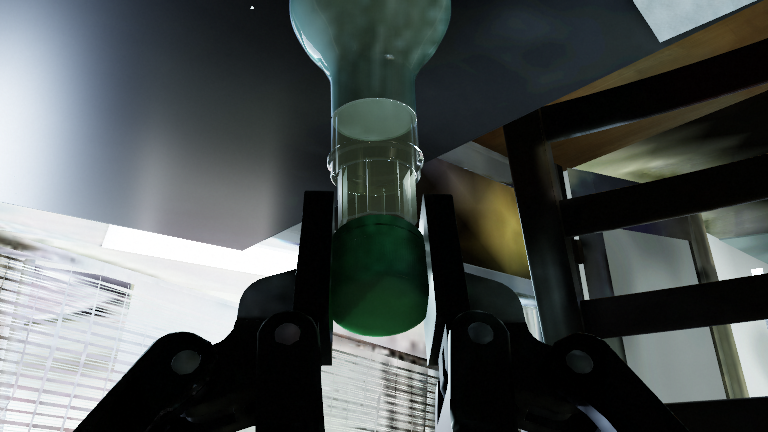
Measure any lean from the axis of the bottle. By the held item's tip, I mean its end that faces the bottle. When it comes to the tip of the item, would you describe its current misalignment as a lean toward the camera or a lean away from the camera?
Away

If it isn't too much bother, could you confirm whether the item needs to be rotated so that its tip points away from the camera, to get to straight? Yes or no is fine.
No
